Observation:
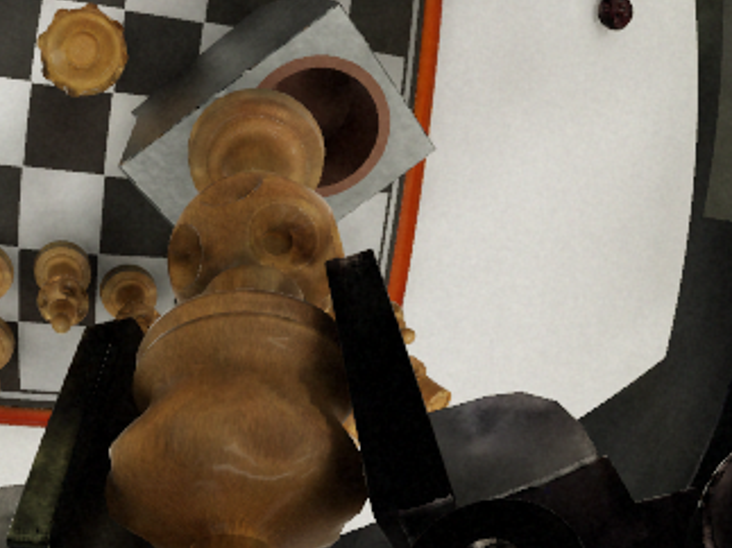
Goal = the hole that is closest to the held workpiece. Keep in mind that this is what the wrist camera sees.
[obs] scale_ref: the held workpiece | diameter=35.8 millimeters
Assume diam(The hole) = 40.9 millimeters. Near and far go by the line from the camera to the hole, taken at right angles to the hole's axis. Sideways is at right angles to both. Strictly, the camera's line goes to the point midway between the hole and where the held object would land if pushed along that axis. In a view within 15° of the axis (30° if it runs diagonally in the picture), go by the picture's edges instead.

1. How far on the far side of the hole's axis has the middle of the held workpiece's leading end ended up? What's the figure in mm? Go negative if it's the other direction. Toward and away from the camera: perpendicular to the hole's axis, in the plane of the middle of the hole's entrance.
-12.3
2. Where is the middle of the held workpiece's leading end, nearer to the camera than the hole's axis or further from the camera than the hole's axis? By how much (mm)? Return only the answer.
12.3 mm nearer
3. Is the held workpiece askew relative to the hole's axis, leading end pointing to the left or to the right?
Right
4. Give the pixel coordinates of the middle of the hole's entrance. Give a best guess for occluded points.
[317, 129]
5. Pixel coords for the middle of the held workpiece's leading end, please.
[255, 151]
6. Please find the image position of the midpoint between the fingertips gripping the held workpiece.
[245, 348]
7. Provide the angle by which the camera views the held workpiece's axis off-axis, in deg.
22
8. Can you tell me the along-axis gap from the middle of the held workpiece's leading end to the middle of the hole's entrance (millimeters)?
27.0
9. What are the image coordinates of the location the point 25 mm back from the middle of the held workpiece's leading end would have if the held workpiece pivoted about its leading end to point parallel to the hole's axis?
[265, 192]
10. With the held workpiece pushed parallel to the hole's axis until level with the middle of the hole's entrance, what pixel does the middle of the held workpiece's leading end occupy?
[248, 119]
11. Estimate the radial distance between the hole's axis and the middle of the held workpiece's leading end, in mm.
22.5
